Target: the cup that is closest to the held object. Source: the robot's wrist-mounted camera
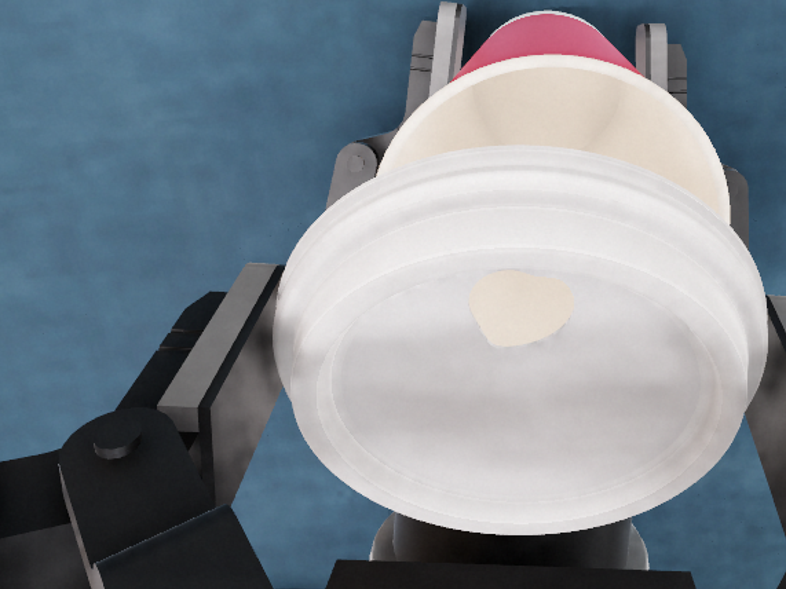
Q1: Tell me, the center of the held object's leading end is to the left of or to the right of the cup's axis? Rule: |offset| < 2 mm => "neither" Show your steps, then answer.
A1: Leading end at (524, 338), cup at (551, 231)
Gap along the axis ≈ 39.0 mm
Pushed straight on, it lands at (528, 232)
Its miss has a component of 23.5 px to the left
Scale that way ≈ 4.58 px/mm
Offset = 23.5 / 4.58 = 5.1 mm
Answer: left
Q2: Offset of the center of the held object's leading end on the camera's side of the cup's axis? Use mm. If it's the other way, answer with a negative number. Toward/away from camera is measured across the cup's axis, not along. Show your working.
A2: Leading end at (524, 338), cup at (551, 231)
Gap along the axis ≈ 39.0 mm
Pushed straight on, it lands at (528, 232)
Its miss has a component of 1.3 px further from the camera
Scale that way ≈ 4.12 px/mm
Offset = 1.3 / 4.12 = 0.3 mm
Answer: -0.3
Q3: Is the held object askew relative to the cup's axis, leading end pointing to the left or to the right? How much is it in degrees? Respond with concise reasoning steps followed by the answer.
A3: Leading end at (524, 338)
10 mm back along its center line: (522, 388)
If it were straight, that would be at (523, 376)
The difference has a component of 1.2 px to the left
At about 6.24 px/mm, that's 1.2 / 6.24 = 0.2 mm
Its rear end leans asin(0.2 / 10) = 1° that way, so its leading end points to the right
Answer: right, 1°
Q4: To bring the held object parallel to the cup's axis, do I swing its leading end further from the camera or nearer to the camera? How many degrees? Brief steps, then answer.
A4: If it were straight, the held object would be seen about 35° from end-on
It's seen about 50° from end-on
Its rear end leans 50 - 35 = 15° further from the camera, so its leading end points nearer to the camera
Answer: further, 15°
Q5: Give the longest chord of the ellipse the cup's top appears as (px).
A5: 363 px
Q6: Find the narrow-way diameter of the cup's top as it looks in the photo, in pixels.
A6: 326 px
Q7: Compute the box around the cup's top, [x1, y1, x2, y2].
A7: [369, 56, 732, 383]
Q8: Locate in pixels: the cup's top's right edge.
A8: (731, 229)
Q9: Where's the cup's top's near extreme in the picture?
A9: (553, 54)
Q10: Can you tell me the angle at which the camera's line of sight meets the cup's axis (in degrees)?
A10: 27°
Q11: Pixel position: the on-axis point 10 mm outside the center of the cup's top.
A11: (552, 253)
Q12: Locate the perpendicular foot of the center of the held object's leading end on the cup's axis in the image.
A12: (554, 336)
